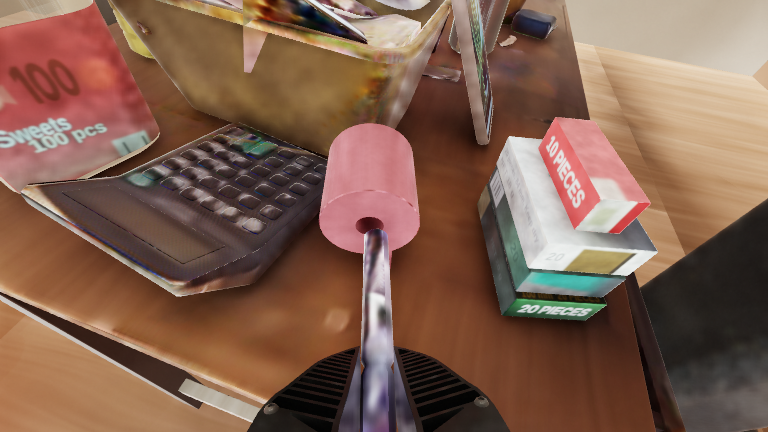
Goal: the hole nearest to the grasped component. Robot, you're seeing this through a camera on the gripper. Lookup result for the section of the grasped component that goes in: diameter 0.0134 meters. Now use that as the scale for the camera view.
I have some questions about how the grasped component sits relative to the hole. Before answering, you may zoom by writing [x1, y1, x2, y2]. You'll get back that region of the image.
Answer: [310, 190, 440, 320]
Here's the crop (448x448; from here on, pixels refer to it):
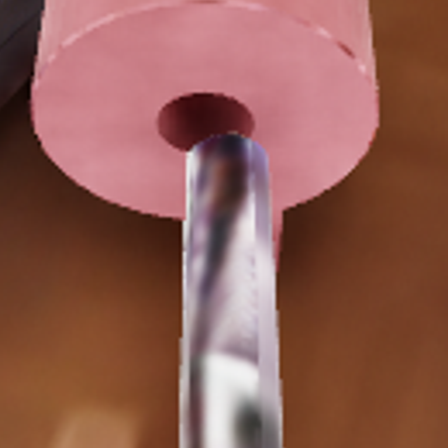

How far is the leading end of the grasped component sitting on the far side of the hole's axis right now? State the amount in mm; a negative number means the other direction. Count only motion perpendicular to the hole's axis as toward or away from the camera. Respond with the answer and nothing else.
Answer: 4

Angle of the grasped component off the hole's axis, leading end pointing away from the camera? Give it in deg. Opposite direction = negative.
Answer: 1
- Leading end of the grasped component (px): [227, 148]
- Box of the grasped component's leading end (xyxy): [193, 127, 262, 169]
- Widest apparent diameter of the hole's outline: 98 px
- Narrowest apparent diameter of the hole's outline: 61 px
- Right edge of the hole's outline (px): [255, 125]
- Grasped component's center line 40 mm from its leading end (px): [230, 375]
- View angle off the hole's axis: 51 degrees
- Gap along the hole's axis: 2 mm
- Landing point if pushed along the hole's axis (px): [228, 140]
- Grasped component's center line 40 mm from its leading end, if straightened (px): [226, 378]
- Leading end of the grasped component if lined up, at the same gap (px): [205, 133]
